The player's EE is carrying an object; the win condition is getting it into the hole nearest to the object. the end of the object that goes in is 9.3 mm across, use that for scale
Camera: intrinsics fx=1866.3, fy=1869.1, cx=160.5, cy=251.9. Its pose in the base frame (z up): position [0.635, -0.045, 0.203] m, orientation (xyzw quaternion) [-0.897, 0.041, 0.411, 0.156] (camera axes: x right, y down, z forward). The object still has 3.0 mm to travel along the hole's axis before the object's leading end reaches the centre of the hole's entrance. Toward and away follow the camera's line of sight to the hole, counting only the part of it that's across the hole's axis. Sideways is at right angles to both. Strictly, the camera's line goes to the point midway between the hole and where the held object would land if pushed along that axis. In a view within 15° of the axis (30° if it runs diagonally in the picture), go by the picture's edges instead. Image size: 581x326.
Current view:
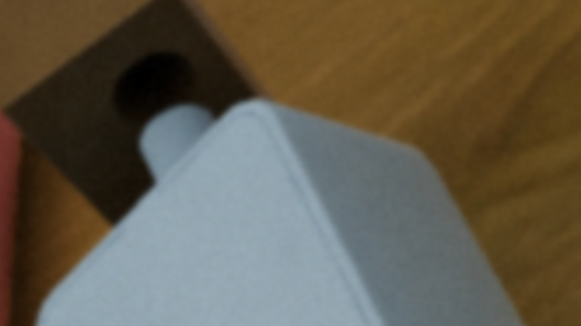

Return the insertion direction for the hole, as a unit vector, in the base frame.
[-0.59, 0.81, 0.00]

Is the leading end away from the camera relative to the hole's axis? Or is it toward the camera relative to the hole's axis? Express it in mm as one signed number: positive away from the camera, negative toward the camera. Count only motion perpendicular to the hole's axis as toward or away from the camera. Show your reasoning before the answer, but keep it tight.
Leading end at [175, 129], hole at [155, 89]
Gap along the axis ≈ 3.0 mm
Pushed straight in, it lands at [166, 113]
Its miss has a component of 26.9 px away from the camera
Scale that way ≈ 6.19 px/mm
Offset = 26.9 / 6.19 = 4.3 mm
=> 4.3

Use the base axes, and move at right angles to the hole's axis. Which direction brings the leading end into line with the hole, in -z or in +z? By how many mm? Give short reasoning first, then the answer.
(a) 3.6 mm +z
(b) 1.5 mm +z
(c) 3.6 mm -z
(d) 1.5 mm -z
Move right ≈ 0.3 mm, along [0.70, 0.51, -0.50]
Move away from the camera ≈ -4.3 mm, along [-0.40, -0.29, -0.87]
z: 0.3 × -0.5 + -4.3 × -0.87 = 3.6 mm
=> a

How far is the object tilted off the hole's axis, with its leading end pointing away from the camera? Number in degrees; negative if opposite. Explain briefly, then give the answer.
If it were straight, the object would be seen about 44° from end-on
It's seen about 55° from end-on
Its tail end leans 55 - 44 = 11° away from the camera, so its leading end points toward the camera
=> -11

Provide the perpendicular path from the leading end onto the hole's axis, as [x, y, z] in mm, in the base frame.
[2.0, 1.5, 3.6]

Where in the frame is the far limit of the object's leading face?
[187, 148]

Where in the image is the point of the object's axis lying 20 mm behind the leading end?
[237, 260]

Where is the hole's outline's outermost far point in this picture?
[171, 117]

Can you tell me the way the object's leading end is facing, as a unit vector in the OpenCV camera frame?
[-0.35, -0.77, 0.53]

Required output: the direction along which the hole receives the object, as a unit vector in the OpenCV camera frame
[-0.35, -0.64, 0.68]
